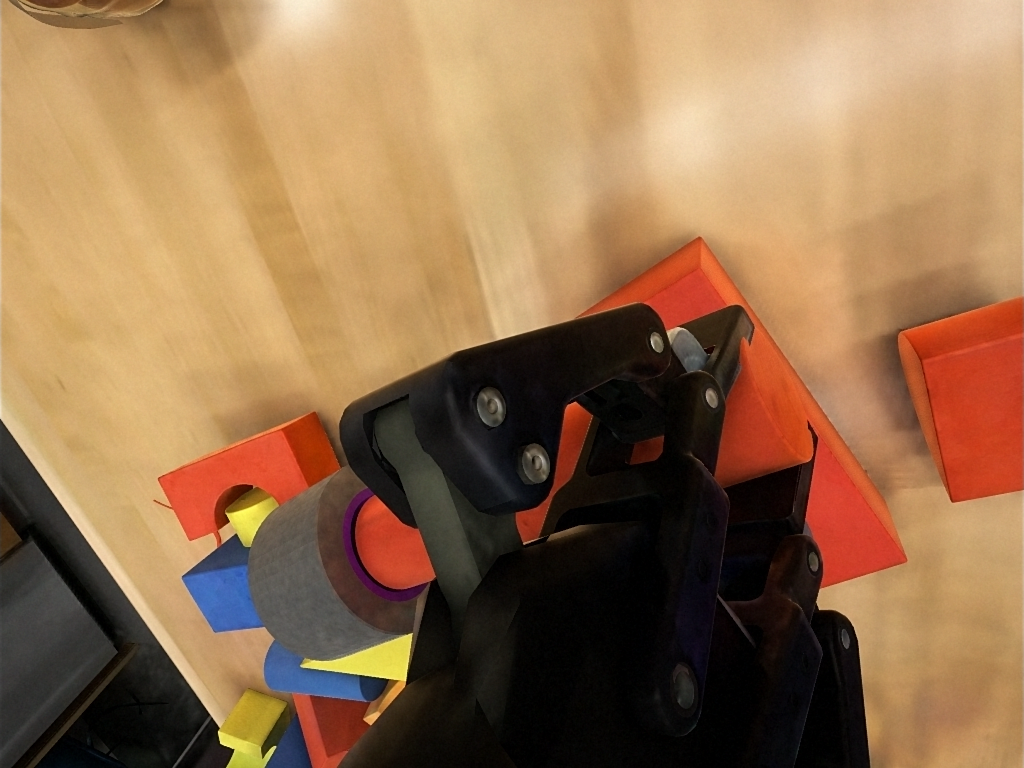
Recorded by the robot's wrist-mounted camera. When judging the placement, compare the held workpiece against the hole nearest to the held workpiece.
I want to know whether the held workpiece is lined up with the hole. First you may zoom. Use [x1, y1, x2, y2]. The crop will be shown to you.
[210, 210, 710, 710]
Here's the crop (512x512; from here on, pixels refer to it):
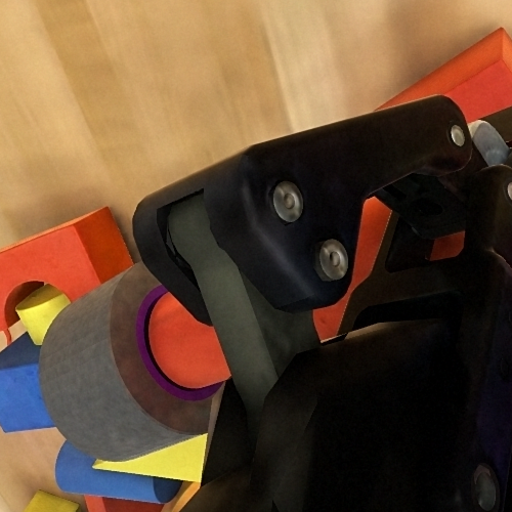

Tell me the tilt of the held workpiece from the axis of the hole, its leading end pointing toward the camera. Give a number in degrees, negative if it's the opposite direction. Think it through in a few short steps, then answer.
Leading end at (189, 337)
50 mm back along its center line: (286, 300)
If it were straight, that would be at (288, 290)
The difference has a component of 5.6 px toward the camera
At about 1.76 px/mm, that's 5.6 / 1.76 = 3.2 mm
Its tail end leans asin(3.2 / 50) = 4° that way, so its leading end points away from the camera
Answer: -4
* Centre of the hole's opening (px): (186, 339)
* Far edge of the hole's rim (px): (218, 324)
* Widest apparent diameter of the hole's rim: 104 px
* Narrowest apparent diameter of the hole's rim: 75 px
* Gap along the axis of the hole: 2.3 mm
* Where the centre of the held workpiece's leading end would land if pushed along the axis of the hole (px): (185, 339)
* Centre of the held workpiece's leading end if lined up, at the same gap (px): (190, 337)
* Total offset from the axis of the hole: 0.3 mm
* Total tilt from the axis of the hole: 5 degrees
